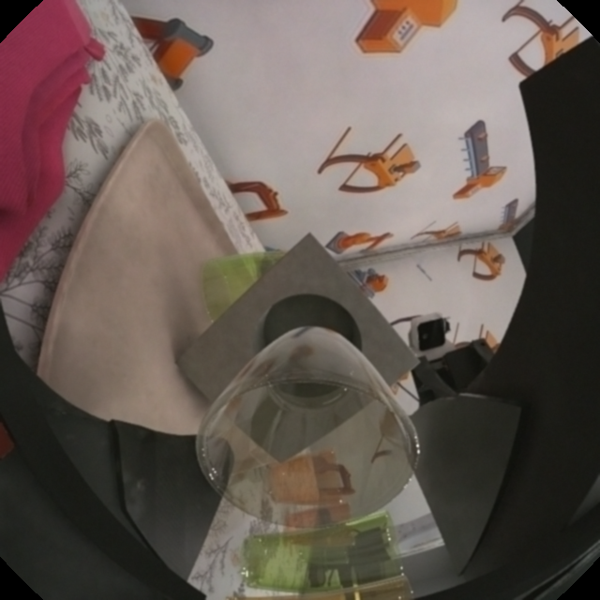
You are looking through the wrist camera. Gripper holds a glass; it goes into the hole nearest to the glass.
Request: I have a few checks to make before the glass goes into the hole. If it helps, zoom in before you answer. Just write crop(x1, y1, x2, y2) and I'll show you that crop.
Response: crop(160, 160, 500, 500)
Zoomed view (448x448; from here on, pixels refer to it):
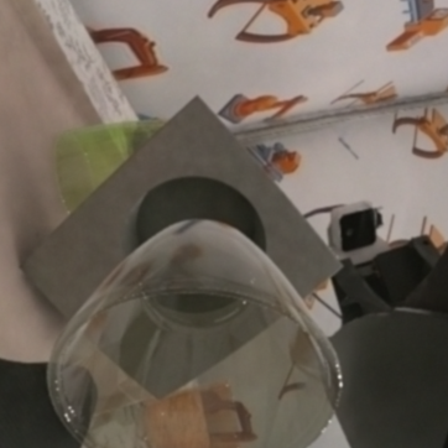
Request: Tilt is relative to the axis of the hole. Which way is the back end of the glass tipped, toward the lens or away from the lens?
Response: Away from the lens
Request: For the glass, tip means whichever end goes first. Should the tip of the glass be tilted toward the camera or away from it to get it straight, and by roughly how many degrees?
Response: Away from the camera, 3°
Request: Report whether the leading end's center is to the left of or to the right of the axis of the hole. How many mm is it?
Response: Right, 4 mm
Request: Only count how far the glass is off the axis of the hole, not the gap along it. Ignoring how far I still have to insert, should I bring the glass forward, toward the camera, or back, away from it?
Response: I should bring it forward.
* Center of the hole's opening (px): (193, 249)
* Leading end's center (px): (200, 277)
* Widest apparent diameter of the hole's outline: 144 px
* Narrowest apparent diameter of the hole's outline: 136 px
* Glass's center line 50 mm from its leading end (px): (197, 346)
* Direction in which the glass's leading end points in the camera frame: [0.06, -0.20, 0.98]
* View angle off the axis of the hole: 18 deg
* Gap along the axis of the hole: 19 mm
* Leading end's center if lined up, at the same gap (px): (192, 262)
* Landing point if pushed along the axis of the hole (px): (200, 262)
